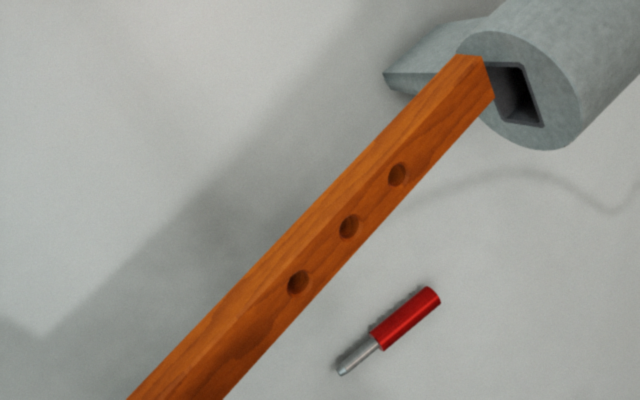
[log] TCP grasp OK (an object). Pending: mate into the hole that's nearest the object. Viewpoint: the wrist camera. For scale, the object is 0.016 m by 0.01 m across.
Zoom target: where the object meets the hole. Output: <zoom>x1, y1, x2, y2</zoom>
<zoom>310, 0, 600, 290</zoom>
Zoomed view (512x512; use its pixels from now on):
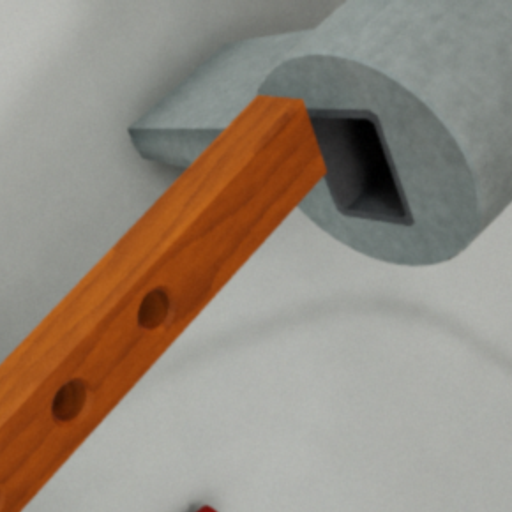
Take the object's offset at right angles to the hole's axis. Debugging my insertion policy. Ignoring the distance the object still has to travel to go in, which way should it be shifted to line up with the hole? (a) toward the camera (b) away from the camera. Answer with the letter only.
b
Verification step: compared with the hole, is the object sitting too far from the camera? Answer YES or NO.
NO
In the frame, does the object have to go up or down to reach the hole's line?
It has to go down in the frame.
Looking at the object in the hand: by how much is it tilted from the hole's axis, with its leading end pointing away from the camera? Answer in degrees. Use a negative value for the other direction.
1
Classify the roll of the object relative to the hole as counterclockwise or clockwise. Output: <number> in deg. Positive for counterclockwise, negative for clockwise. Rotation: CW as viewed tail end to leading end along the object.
-7
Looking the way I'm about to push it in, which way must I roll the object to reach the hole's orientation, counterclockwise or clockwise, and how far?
Counterclockwise, 7°.
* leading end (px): [294, 132]
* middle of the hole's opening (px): [355, 167]
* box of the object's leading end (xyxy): [256, 92, 330, 172]
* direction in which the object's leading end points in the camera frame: [0.68, -0.71, 0.21]
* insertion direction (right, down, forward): [0.73, -0.66, 0.19]
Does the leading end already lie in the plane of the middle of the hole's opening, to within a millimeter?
no
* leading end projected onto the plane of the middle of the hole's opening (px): [326, 102]
